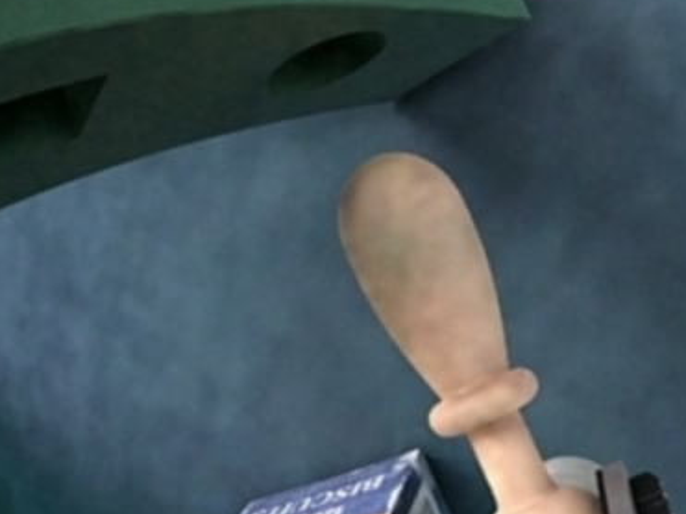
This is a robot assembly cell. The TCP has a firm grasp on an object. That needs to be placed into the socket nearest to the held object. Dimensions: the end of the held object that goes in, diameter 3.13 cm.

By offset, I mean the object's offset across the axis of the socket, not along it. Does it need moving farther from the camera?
No.
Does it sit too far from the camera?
Yes.
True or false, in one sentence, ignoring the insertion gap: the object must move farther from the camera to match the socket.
False, it must not move farther from the camera.
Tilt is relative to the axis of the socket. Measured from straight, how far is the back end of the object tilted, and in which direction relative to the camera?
14°, toward the camera
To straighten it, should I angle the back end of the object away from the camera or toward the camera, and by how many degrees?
Away from the camera, 14 degrees
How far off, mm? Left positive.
-2.3 mm
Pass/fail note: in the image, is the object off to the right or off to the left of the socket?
Off to the right
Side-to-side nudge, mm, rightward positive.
-2.3 mm
